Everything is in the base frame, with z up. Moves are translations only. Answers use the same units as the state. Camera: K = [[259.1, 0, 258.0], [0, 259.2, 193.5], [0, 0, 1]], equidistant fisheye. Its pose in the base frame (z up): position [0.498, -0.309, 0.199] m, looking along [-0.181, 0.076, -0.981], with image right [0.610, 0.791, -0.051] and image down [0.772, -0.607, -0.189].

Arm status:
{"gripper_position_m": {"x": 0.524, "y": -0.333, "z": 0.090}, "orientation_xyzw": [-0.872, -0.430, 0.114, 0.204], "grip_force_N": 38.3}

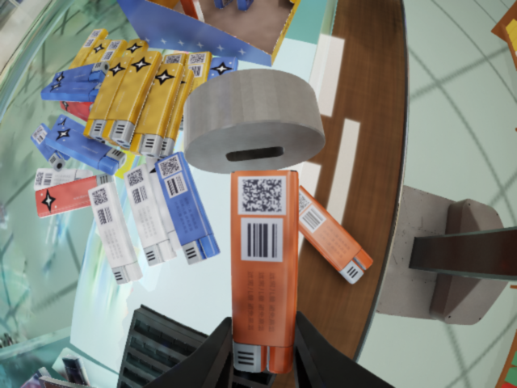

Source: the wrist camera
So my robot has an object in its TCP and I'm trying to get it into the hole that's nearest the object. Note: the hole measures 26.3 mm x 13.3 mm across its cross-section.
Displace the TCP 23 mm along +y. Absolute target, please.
{"x": 0.524, "y": -0.310, "z": 0.090}
